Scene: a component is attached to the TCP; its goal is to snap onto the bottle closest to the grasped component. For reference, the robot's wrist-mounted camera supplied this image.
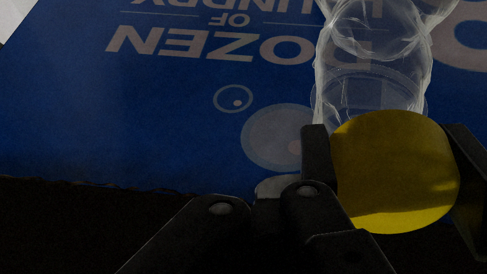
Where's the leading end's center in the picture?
[385, 154]
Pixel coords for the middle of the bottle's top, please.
[361, 140]
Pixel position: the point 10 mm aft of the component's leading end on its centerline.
[391, 181]
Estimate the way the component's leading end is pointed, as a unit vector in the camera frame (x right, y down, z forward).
[-0.03, -0.65, 0.76]
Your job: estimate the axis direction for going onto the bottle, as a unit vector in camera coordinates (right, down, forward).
[0.16, -0.69, 0.71]
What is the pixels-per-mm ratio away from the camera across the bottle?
2.3
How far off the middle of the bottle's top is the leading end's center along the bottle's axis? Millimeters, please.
5.4 mm
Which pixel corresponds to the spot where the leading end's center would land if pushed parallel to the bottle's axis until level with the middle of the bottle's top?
[385, 140]
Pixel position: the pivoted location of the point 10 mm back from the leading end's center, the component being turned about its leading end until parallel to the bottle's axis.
[383, 182]
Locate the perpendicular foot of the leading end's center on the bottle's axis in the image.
[360, 154]
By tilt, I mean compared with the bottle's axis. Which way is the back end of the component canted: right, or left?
It's canted right.
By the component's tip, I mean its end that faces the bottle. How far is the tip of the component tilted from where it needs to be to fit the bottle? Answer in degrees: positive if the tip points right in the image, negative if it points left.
-11°
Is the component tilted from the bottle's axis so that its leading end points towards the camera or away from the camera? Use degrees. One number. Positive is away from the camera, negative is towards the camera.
3
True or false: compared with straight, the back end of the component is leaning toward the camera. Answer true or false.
true
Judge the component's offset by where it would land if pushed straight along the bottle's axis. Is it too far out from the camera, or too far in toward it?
Too far in toward the camera, 1.0 mm.
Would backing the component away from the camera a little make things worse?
No
